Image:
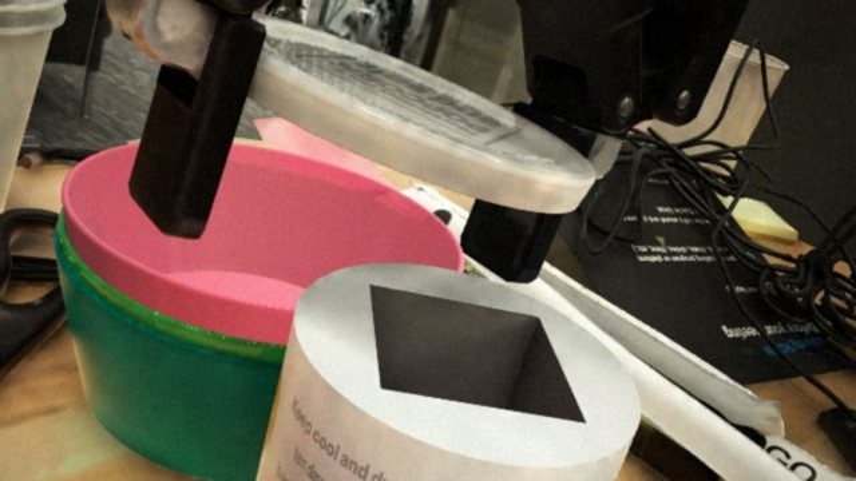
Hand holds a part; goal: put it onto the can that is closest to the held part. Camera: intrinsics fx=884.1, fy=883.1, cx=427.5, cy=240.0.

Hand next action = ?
Swing the part's tail end 6° left and 6° closer to the camera, pivoting on its leading end. Shift the part 27.3 mm right and 3.9 mm closer to the camera. Then slide it straight on.

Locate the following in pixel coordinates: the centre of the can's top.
x=470, y=348

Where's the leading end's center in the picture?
x=397, y=124

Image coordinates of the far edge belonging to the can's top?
x=481, y=276

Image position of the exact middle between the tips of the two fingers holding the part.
x=338, y=290

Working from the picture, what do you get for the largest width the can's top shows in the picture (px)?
363 px

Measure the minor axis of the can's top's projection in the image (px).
173 px

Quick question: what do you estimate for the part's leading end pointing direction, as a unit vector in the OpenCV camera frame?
[-0.38, 0.88, 0.28]

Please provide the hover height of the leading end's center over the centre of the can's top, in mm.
40.4 mm

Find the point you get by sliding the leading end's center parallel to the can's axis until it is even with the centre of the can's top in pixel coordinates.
x=348, y=301

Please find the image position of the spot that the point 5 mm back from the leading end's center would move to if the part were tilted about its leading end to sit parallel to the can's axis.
x=403, y=99
